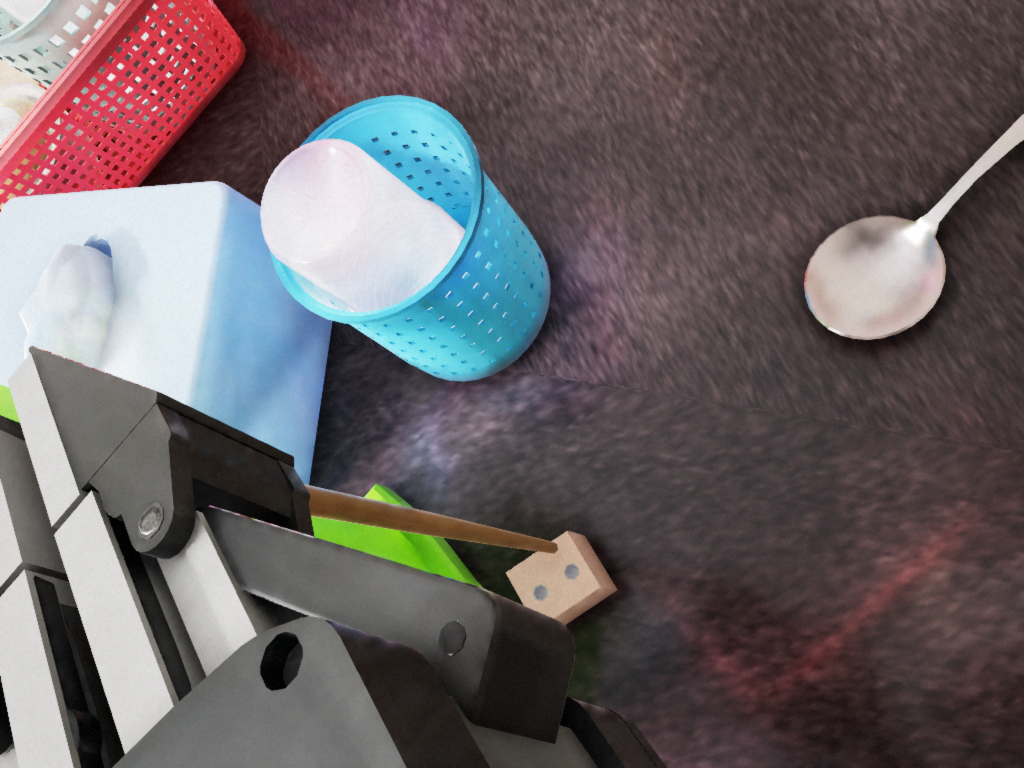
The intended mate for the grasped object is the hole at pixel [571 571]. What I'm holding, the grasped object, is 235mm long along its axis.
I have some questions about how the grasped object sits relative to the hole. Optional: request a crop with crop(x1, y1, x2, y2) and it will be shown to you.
crop(520, 500, 620, 600)
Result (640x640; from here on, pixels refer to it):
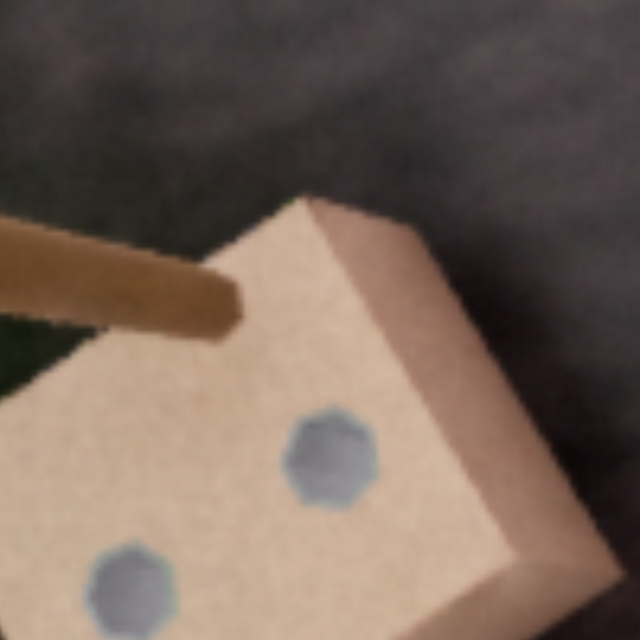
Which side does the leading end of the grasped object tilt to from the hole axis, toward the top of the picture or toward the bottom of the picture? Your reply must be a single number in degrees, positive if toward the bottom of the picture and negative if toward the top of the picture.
-1.1
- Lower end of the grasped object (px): (208,306)
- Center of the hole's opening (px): (330,459)
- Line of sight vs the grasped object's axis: 19.9 deg
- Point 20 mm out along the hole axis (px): (226,438)
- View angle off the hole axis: 18.3 deg
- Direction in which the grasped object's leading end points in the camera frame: [0.37, 0.22, 0.90]
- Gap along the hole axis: 25.2 mm
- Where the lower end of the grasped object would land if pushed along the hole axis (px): (340,340)
